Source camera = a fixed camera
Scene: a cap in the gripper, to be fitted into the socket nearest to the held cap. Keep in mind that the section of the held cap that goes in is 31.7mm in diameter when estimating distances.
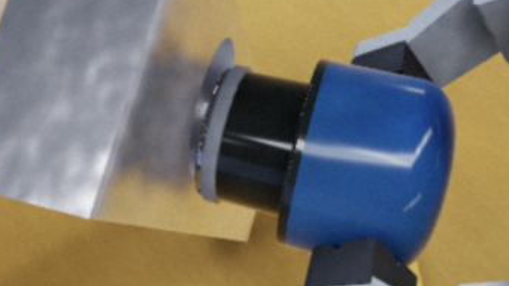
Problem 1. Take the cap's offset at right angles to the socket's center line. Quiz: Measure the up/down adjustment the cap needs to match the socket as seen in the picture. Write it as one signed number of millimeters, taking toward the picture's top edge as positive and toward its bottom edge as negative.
+5 mm
